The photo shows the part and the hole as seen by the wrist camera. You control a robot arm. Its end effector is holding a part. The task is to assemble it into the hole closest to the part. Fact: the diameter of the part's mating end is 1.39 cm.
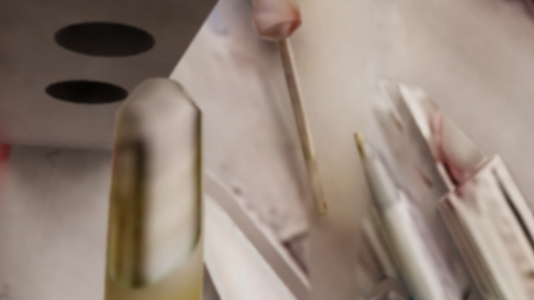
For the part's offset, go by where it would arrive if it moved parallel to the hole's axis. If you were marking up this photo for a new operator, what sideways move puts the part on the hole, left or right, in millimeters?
Left, 9.3 mm

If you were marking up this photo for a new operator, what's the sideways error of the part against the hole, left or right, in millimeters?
Right, 9.3 mm

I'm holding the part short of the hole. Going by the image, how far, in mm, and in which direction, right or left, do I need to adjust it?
9.3 mm, left
